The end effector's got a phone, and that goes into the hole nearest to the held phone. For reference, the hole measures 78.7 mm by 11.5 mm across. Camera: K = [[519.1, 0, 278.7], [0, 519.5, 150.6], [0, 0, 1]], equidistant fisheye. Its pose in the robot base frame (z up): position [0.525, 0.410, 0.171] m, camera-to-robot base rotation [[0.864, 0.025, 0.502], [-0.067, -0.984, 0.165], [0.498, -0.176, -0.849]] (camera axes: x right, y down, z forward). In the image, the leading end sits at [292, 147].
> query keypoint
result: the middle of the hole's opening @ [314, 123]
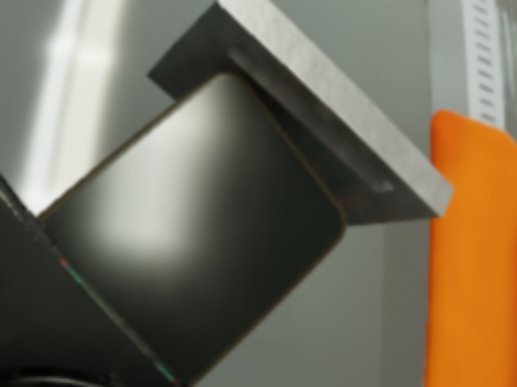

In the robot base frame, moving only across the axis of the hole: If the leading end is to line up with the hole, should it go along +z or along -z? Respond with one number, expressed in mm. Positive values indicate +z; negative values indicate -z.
11.4
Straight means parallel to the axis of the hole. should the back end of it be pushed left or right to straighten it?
right
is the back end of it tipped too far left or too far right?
left
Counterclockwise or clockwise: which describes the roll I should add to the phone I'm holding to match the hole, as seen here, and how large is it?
Clockwise, 1.8°.
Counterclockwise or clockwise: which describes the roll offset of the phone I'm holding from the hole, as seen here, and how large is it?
Counterclockwise, 1.8°.
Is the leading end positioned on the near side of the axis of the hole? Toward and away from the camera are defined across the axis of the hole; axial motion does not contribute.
No
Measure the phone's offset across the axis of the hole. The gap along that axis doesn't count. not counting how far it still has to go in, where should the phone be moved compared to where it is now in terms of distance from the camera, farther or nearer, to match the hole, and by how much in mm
nearer, 11.3 mm
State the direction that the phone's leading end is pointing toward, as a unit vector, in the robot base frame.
[0.77, 0.62, 0.15]
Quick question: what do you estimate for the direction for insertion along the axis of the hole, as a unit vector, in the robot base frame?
[0.62, 0.78, 0.00]
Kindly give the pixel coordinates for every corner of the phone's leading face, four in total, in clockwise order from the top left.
[232, 76], [240, 70], [350, 216], [338, 215]
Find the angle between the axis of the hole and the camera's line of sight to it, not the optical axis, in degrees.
59.1 deg
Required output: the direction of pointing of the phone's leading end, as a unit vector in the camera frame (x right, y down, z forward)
[0.70, -0.62, 0.36]
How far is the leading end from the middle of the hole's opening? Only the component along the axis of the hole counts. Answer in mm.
6.9 mm
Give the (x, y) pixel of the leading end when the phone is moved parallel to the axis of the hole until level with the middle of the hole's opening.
[300, 133]
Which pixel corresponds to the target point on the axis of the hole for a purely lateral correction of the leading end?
[305, 137]
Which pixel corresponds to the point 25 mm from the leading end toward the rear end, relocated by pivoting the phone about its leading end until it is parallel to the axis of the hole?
[257, 201]
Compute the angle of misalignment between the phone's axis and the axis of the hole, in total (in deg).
15.0 deg
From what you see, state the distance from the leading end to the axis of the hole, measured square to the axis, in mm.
11.5 mm
